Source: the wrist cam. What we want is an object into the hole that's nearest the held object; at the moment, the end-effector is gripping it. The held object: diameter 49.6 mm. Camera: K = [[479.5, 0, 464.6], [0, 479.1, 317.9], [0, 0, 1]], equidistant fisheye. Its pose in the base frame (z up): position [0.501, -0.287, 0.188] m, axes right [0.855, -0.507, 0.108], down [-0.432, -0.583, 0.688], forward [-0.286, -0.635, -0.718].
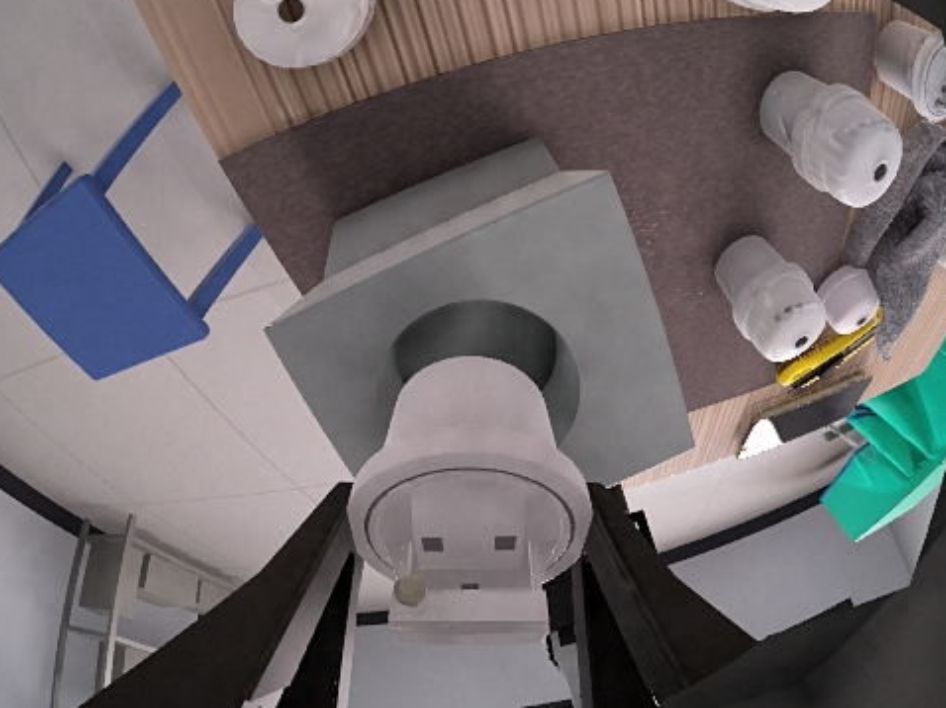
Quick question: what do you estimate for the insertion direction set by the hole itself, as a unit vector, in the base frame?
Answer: [-0.15, -0.43, -0.89]

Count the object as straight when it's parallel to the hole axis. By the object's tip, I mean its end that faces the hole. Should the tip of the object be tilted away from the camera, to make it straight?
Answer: Yes

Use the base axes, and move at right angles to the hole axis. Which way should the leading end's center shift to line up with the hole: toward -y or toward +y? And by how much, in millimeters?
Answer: +y, 1.3 mm

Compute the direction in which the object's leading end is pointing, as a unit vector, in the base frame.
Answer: [-0.04, -0.30, -0.95]

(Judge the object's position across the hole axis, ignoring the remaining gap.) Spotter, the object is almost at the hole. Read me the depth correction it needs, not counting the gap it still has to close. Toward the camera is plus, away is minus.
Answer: +3.2 mm

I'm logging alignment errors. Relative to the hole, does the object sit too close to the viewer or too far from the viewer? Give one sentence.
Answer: It sits too far from the viewer.

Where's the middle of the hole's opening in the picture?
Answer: (479, 399)

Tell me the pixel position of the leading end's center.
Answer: (470, 419)

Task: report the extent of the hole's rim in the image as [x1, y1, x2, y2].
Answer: [376, 300, 580, 481]

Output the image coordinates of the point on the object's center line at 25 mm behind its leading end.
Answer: (469, 491)

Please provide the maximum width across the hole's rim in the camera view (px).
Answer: 204 px

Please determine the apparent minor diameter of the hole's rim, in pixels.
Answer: 182 px

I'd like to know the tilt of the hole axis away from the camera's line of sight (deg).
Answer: 27°

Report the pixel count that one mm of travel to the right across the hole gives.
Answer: 3.8

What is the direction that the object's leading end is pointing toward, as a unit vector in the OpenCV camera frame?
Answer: [0.01, -0.46, 0.89]

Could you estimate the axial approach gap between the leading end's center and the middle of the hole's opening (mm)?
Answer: 4.9 mm

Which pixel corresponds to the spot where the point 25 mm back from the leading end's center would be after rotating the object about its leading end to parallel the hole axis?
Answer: (472, 475)

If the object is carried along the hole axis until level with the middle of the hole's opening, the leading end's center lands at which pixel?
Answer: (470, 410)
